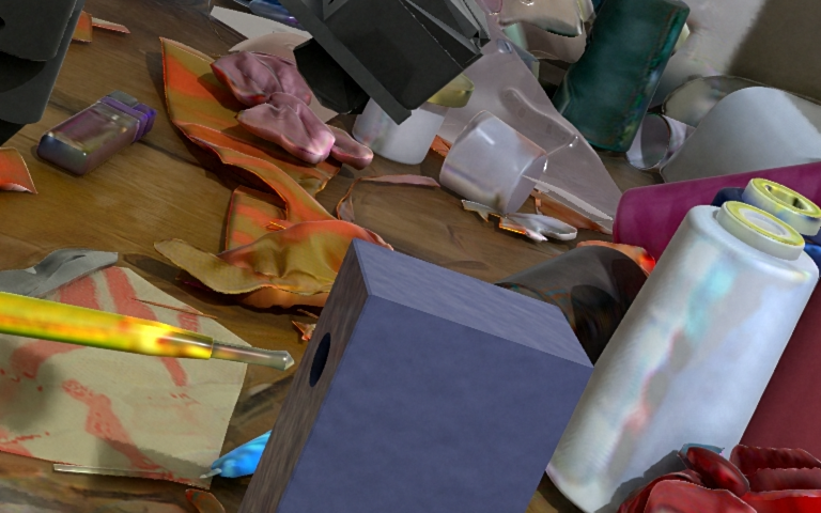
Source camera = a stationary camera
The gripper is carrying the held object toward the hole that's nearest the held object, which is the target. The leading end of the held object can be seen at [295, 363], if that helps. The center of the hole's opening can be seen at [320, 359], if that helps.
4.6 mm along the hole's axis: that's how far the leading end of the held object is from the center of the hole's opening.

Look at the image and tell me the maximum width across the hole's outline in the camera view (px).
58 px
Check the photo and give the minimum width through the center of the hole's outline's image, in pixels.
13 px
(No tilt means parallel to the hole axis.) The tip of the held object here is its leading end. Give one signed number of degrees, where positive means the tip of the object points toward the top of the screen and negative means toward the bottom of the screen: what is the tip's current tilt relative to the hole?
8
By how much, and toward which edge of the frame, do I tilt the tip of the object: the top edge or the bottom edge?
8° toward the bottom edge
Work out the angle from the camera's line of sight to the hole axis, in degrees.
77 degrees
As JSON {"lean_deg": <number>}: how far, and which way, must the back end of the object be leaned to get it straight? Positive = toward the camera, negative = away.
{"lean_deg": 5}
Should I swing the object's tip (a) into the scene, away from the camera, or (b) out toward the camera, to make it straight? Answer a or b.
a
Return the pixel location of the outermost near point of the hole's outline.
[326, 361]
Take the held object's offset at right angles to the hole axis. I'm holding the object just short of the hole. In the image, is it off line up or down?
down
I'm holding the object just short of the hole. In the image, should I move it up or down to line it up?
up
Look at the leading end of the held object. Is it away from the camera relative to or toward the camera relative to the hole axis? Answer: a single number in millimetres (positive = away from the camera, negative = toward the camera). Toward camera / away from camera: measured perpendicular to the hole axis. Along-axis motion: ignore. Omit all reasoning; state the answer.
1.6
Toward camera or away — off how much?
1.6 mm away from the camera.
